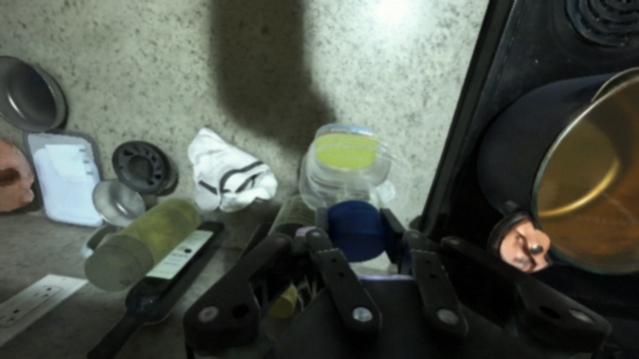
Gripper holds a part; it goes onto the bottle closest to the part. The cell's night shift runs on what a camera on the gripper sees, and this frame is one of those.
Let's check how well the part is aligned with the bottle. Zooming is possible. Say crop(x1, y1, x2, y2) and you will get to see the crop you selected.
crop(300, 170, 430, 300)
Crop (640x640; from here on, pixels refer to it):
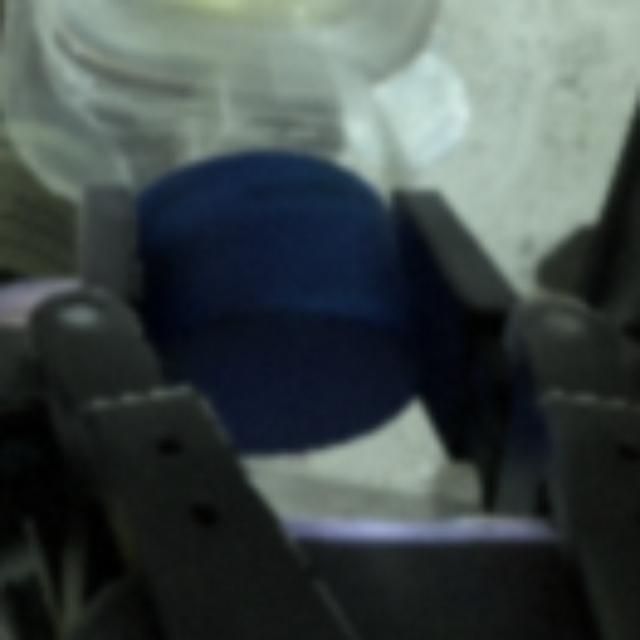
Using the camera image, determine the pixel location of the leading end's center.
(250, 234)
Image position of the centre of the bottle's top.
(301, 200)
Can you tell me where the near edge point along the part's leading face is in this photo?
(230, 148)
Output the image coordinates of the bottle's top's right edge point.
(416, 182)
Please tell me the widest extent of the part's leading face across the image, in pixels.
276 px
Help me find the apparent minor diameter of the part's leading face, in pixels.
158 px
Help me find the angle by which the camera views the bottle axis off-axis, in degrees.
28 deg
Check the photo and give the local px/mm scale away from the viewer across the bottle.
5.6
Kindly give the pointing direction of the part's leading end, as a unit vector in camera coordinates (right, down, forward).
[-0.01, -0.71, 0.70]
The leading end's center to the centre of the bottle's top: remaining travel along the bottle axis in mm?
10 mm
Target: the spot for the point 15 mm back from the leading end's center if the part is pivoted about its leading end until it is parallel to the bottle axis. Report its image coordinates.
(256, 286)
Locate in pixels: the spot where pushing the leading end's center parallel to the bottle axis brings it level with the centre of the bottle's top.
(246, 202)
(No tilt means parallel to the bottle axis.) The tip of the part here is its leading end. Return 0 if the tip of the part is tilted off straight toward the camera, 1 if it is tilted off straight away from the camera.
0
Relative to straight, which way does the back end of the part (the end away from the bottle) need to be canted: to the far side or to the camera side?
Camera side
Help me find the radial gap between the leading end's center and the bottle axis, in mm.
9 mm
